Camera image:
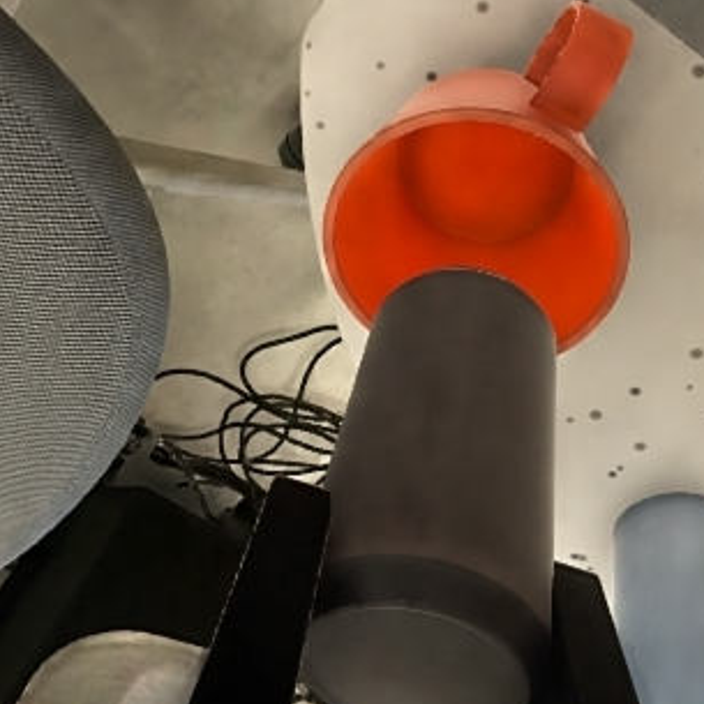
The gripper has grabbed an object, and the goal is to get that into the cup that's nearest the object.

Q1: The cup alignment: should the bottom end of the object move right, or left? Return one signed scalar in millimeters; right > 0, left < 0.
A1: -0.6
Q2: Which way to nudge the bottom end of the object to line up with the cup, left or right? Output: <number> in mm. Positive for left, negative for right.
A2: 0.6
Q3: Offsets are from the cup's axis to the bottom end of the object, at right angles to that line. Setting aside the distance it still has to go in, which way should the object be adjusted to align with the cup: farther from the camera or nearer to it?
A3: Farther
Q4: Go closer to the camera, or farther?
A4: Farther.
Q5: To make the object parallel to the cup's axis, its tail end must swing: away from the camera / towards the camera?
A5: Towards
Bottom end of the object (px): [465, 329]
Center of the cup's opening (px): [472, 253]
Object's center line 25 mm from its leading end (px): [445, 453]
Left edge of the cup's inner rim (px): [332, 233]
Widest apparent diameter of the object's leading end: 162 px
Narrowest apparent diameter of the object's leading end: 125 px
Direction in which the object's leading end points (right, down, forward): [0.14, -0.51, 0.85]
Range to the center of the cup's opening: 15.9 cm
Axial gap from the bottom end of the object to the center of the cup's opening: 31.0 mm
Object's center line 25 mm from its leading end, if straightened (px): [449, 448]
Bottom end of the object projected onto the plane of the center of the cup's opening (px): [479, 228]
